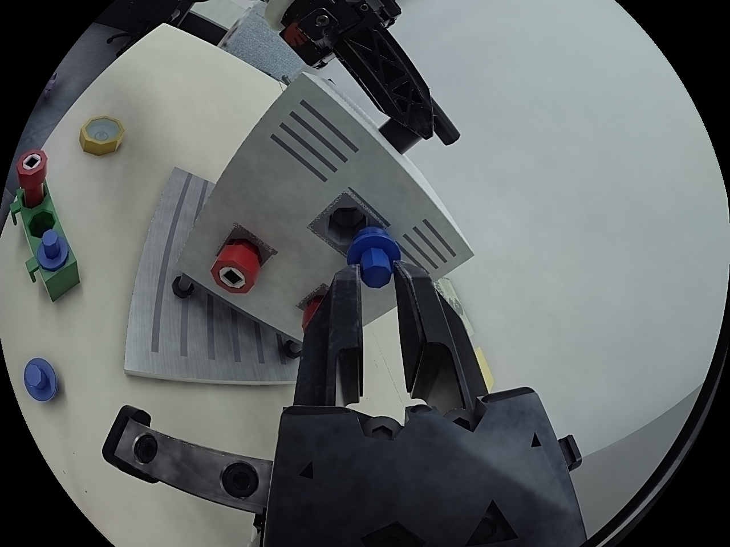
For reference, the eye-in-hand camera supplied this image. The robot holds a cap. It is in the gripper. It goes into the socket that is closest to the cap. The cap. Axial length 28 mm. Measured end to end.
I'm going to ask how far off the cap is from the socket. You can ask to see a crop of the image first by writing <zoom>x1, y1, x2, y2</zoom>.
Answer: <zoom>320, 170, 450, 300</zoom>
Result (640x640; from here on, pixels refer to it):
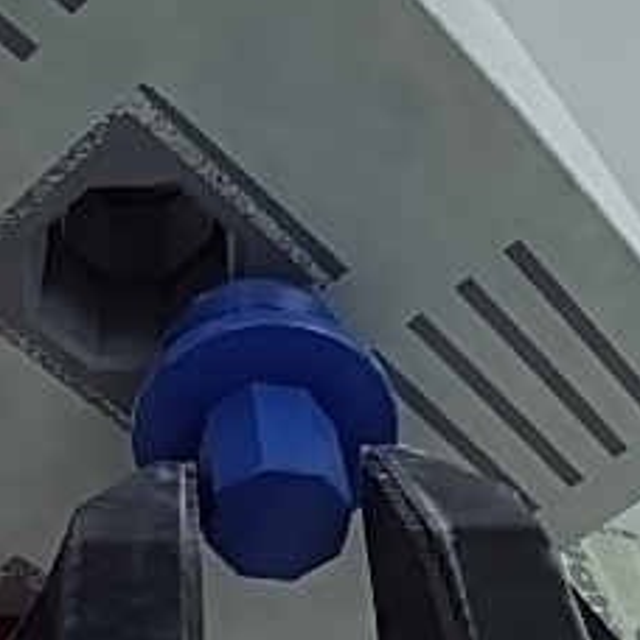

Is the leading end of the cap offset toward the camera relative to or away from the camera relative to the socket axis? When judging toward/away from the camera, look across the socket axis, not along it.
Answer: Away

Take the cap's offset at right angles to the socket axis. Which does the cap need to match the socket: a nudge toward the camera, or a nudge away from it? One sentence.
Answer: It needs a nudge toward the camera.

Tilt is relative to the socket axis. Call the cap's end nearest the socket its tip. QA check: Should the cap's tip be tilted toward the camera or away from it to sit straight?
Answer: The tip should be tilted 5.5° toward the camera.

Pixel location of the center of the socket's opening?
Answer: (133, 277)

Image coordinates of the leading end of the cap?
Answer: (253, 353)

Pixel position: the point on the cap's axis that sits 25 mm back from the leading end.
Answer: (276, 504)

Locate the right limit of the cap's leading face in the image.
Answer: (342, 349)

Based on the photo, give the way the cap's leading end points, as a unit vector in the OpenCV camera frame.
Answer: [-0.05, -0.58, 0.81]

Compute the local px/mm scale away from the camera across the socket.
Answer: 9.1

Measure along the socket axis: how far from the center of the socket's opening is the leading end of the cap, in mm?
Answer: 2.0 mm

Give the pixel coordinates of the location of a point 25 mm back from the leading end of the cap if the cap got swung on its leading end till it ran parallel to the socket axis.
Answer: (273, 528)

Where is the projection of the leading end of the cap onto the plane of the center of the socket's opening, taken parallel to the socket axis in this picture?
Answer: (252, 342)
